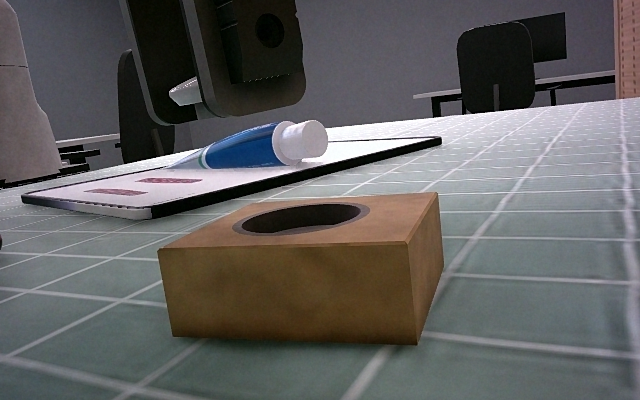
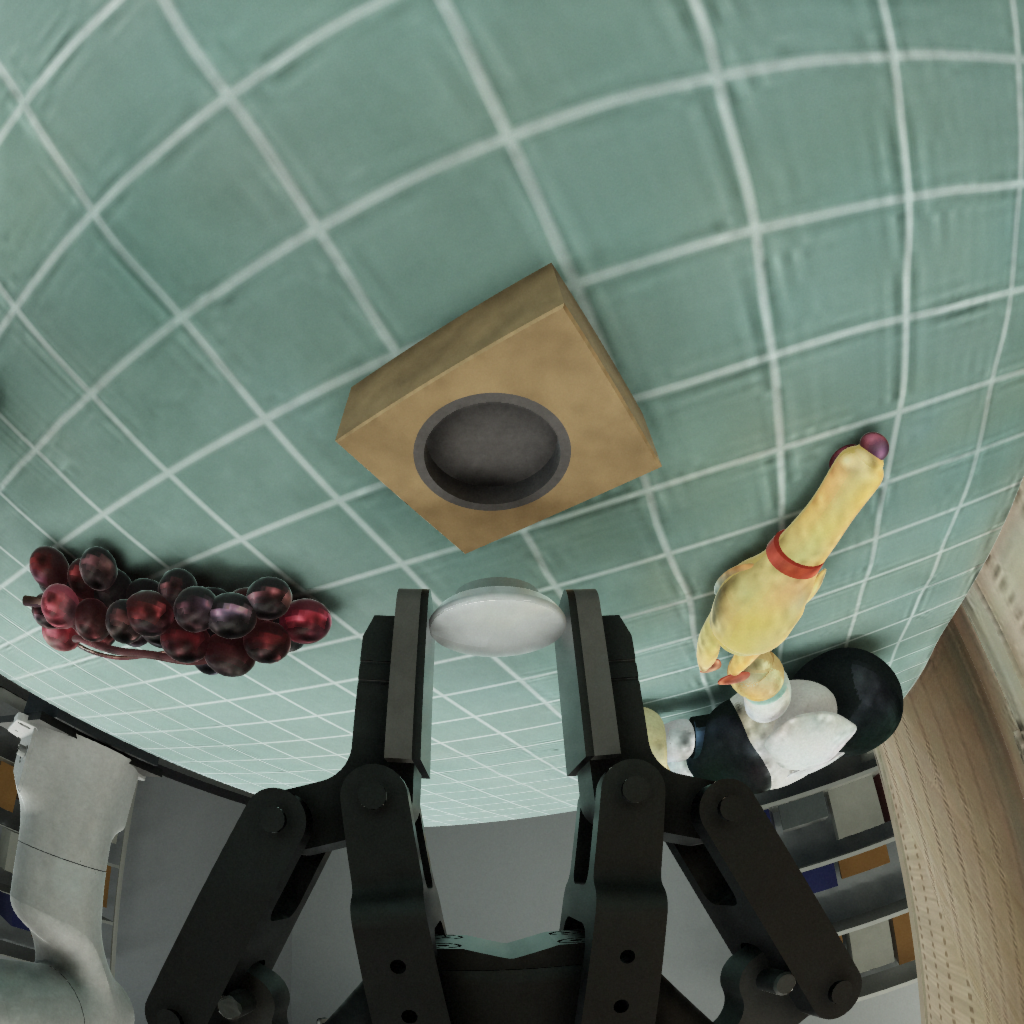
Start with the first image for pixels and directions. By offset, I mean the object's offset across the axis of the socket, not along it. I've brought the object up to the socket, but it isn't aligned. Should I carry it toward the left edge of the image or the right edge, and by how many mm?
The right edge, 12.5 mm
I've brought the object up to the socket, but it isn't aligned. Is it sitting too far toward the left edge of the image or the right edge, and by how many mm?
The left edge, 12.5 mm
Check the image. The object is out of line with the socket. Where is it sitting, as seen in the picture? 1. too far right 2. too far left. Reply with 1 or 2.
2
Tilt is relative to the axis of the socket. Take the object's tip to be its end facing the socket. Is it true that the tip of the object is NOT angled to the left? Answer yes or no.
yes
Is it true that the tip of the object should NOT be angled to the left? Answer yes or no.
no
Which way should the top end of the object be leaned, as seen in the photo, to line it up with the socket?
Right
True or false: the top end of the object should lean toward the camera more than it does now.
False
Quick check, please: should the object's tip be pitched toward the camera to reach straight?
Yes
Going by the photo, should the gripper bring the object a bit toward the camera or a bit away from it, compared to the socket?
A bit away from the camera, 7.8 mm.
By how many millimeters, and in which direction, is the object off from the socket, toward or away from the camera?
7.8 mm toward the camera
